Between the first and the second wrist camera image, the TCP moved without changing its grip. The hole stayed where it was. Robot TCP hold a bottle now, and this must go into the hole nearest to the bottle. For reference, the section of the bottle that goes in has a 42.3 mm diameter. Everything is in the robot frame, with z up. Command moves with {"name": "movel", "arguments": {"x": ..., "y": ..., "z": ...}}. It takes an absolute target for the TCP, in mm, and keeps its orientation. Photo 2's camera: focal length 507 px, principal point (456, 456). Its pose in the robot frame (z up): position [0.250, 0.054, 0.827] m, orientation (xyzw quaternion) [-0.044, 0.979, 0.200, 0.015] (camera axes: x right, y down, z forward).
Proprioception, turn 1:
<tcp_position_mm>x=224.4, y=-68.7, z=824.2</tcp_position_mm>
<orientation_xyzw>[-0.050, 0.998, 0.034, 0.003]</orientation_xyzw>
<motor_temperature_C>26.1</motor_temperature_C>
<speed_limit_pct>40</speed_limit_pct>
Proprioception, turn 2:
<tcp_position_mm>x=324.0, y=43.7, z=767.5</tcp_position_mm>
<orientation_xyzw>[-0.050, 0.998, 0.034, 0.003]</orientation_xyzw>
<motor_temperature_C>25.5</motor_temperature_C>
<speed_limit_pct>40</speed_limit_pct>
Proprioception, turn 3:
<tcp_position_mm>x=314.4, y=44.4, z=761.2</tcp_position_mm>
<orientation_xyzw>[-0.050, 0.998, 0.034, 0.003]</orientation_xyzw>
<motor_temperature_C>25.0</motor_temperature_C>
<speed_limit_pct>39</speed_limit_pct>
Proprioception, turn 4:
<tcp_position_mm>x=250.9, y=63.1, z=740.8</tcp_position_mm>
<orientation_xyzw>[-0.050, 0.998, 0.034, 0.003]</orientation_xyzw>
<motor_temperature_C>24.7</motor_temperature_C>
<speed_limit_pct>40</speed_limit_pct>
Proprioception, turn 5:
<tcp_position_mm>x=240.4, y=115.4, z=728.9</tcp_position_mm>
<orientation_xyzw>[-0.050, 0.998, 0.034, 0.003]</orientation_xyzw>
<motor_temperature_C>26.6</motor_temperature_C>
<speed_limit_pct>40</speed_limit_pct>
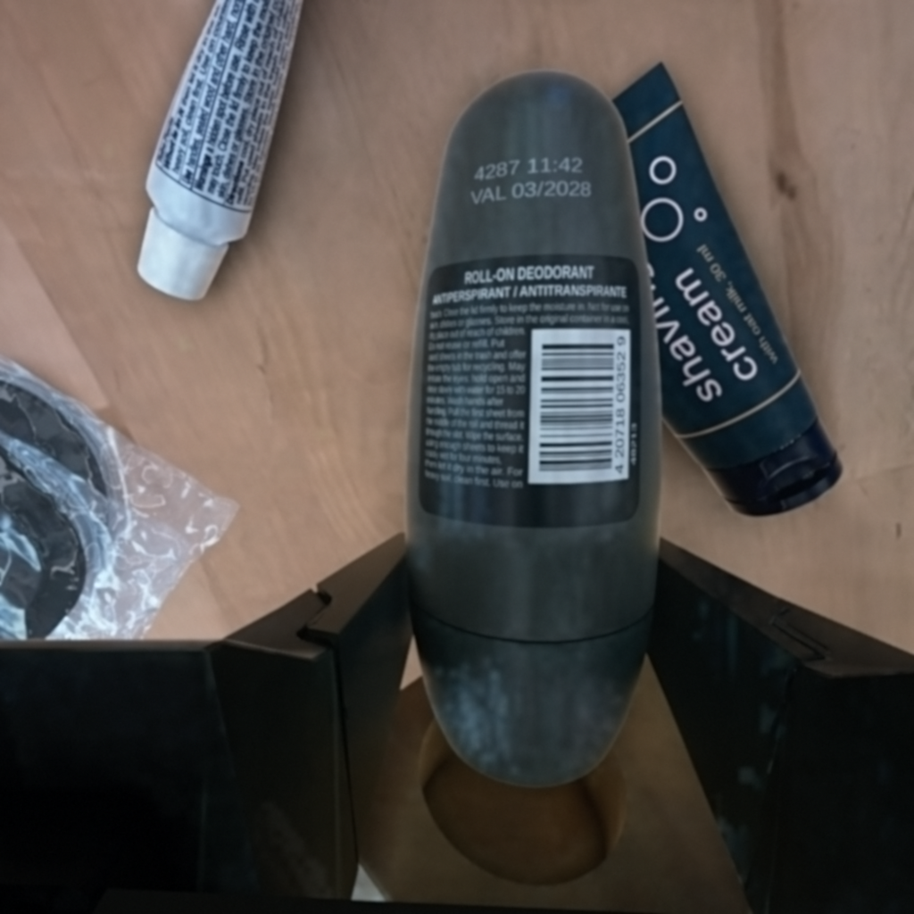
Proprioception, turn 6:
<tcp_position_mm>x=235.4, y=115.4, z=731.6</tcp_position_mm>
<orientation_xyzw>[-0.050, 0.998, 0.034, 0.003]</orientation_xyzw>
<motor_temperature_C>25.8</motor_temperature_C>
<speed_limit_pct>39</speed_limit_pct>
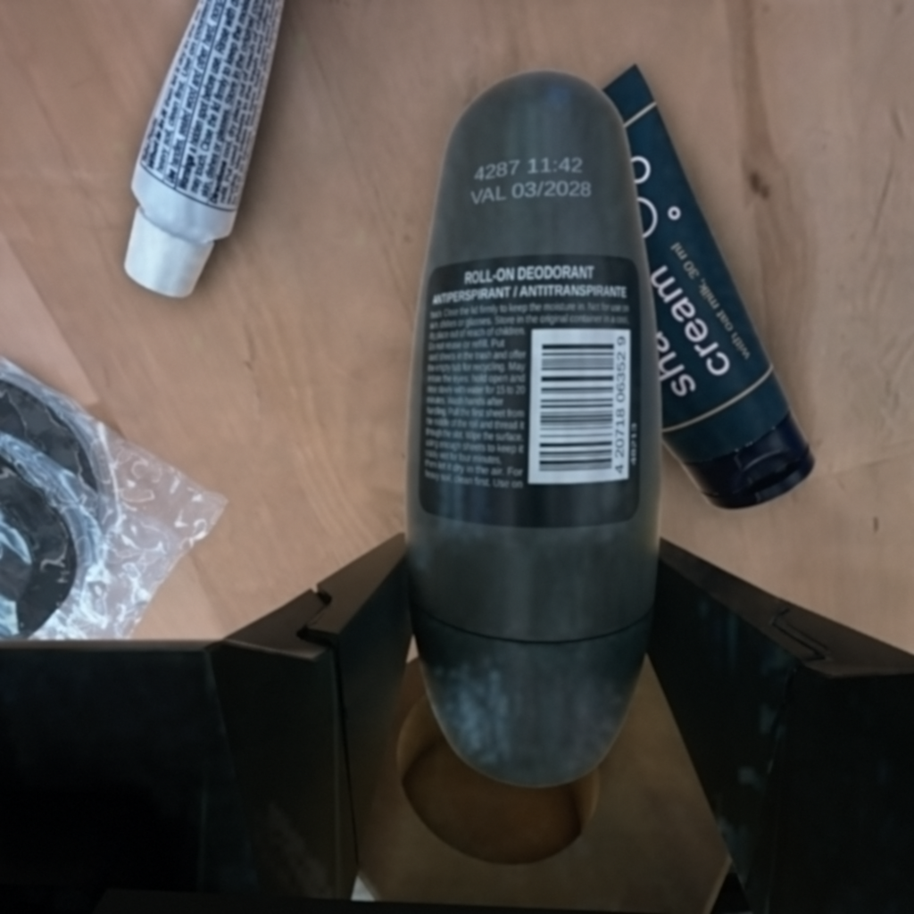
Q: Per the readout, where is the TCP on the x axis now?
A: 235.4 mm

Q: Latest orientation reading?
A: [-0.050, 0.998, 0.034, 0.003]

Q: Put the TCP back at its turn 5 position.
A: {"name": "movel", "arguments": {"x": 240.4, "y": 115.4, "z": 728.9}}
